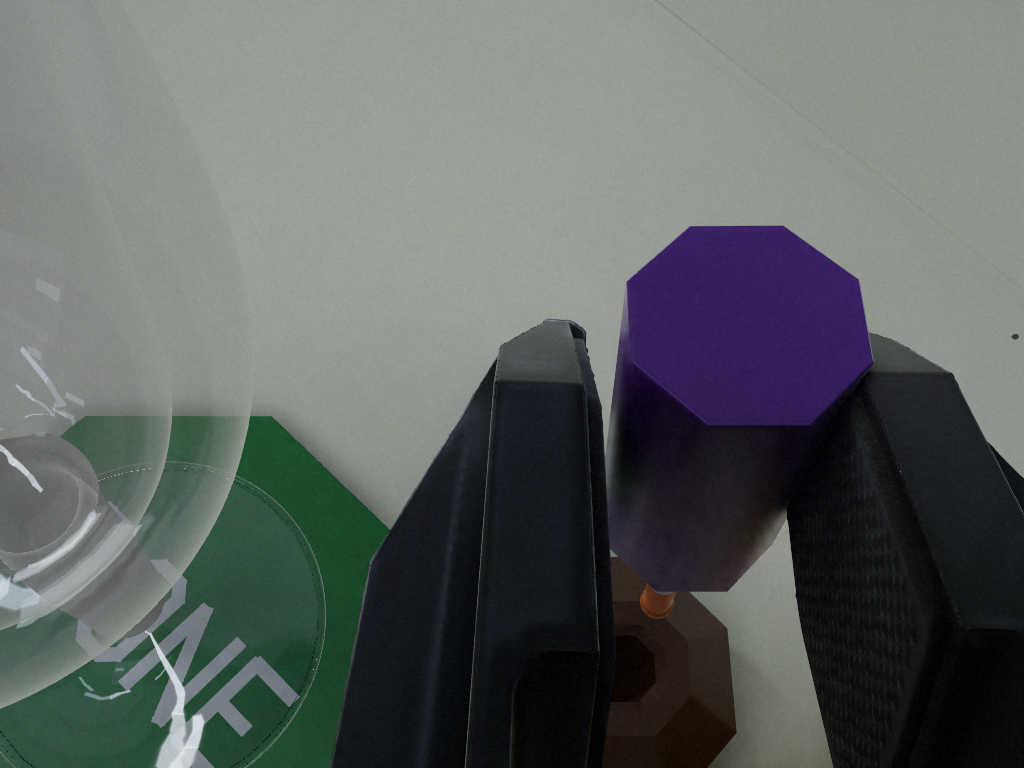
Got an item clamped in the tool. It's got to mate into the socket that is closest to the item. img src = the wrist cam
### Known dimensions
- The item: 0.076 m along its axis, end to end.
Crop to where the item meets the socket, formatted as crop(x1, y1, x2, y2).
crop(520, 518, 770, 768)
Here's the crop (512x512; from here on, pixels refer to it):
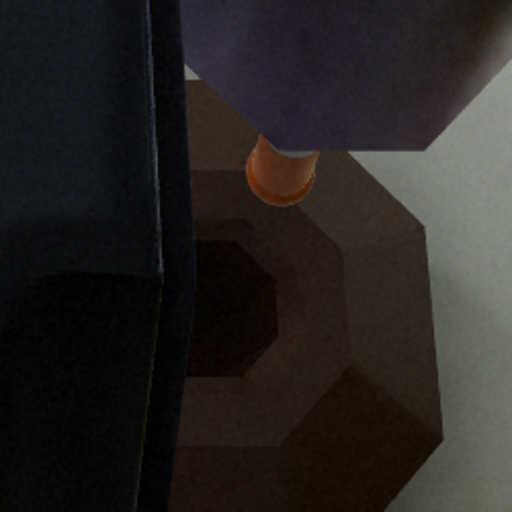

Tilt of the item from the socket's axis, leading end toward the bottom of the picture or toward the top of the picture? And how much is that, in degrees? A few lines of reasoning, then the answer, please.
Leading end at [277, 181]
30 mm back along its center line: [326, 27]
If it were straight, that would be at [400, 62]
The difference has a component of 34.4 px toward the top of the picture
At about 17.46 px/mm, that's 34.4 / 17.46 = 2.0 mm
Its rear end leans asin(2.0 / 30) = 4° that way, so its leading end points toward the bottom of the picture
Answer: down, 4°

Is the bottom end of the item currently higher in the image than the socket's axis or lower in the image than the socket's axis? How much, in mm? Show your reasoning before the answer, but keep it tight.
Leading end at [277, 181], socket at [214, 304]
Gap along the axis ≈ 32.2 mm
Pushed straight in, it lands at [187, 267]
Its miss has a component of 36.7 px toward the top of the picture
Scale that way ≈ 12.46 px/mm
Offset = 36.7 / 12.46 = 2.9 mm
Answer: higher, 2.9 mm

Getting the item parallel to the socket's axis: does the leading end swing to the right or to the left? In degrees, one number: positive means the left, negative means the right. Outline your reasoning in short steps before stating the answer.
Leading end at [277, 181]
30 mm back along its center line: [326, 27]
If it were straight, that would be at [400, 62]
The difference has a component of 69.6 px to the left
At about 17.53 px/mm, that's 69.6 / 17.53 = 4.0 mm
Its rear end leans asin(4.0 / 30) = 8° that way, so its leading end points to the right
Answer: 8

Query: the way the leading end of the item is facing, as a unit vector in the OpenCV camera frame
[0.03, 0.47, 0.88]
